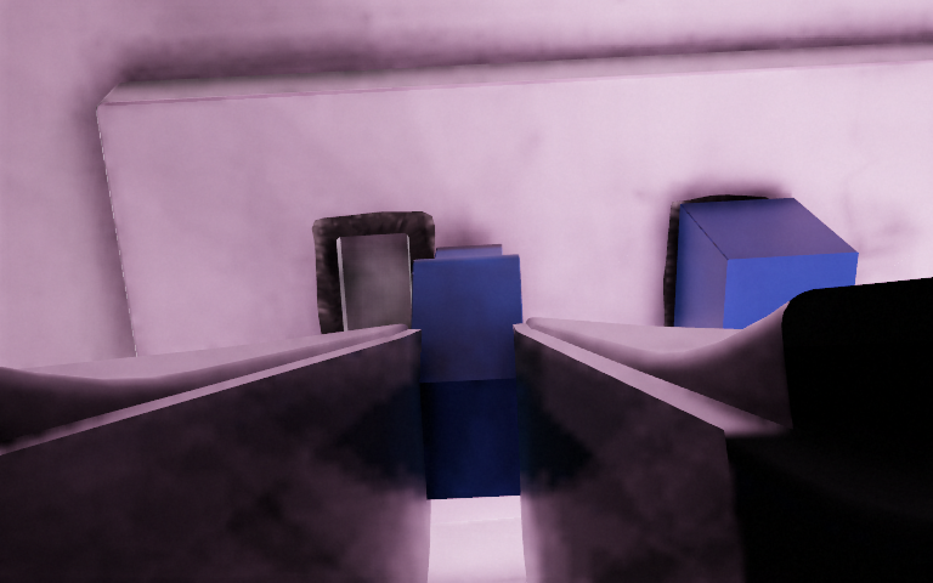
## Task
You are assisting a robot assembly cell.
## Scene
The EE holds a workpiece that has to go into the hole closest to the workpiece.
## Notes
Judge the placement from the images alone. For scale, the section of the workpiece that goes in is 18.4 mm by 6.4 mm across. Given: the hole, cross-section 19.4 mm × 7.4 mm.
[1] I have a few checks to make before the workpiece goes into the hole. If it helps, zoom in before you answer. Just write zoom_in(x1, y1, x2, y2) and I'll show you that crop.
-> zoom_in(290, 80, 760, 550)
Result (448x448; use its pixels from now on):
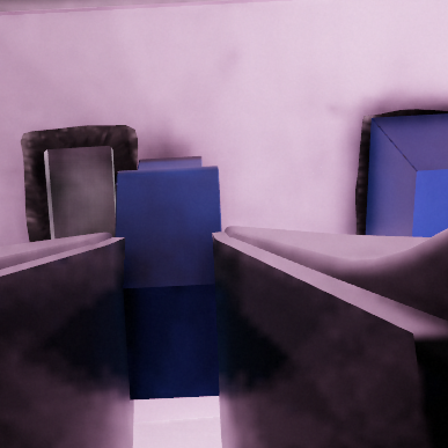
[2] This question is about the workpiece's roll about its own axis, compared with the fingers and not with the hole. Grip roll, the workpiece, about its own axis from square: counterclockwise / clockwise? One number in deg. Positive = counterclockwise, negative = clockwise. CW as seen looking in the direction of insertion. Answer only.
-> 1
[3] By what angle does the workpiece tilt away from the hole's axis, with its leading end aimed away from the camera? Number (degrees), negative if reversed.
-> 8
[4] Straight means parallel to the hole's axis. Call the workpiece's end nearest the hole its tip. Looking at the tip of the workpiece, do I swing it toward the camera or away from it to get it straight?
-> Toward
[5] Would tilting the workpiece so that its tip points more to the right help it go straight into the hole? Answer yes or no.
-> no
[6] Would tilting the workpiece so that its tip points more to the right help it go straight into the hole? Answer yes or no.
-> no
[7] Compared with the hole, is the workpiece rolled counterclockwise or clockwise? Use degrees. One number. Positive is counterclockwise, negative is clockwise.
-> 1
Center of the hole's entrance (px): (84, 231)
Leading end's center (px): (175, 243)
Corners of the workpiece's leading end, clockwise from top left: (139, 159), (201, 155), (210, 323), (150, 326)
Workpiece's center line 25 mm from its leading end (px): (172, 335)
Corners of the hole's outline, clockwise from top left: (42, 149), (113, 144), (122, 308), (56, 313)
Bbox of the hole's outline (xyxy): [42, 144, 122, 313]
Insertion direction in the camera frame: [-0.09, -0.38, 0.92]
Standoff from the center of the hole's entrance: 4.2 mm
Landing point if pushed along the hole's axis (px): (172, 227)
